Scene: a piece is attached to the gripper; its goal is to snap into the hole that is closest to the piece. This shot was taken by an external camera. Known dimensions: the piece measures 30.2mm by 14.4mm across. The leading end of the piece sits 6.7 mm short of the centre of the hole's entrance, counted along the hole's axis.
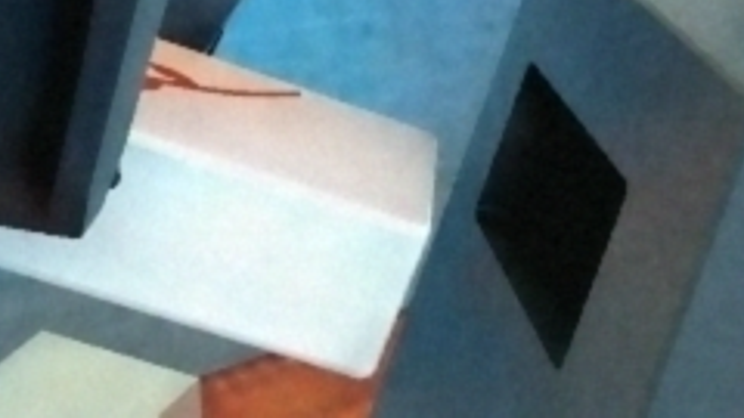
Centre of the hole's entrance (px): [543, 201]
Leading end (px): [409, 247]
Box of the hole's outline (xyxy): [472, 58, 630, 375]
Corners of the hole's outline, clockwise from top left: [530, 58], [630, 185], [558, 375], [472, 214]
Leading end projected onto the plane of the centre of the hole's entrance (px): [476, 261]
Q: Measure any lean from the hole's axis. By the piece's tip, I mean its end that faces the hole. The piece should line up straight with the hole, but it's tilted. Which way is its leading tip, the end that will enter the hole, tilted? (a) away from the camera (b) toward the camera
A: b
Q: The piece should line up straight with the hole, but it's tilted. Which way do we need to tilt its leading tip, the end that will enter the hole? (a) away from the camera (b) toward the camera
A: a
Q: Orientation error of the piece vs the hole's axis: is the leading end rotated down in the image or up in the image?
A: Down
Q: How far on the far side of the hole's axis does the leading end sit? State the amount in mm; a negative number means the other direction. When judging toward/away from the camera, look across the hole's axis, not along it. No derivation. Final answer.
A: 13.7
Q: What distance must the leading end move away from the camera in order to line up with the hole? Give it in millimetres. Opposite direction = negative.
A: -13.7
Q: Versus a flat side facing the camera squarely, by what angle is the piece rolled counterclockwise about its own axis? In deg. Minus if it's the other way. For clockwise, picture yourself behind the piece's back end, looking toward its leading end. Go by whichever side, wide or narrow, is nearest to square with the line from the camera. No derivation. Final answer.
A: -19
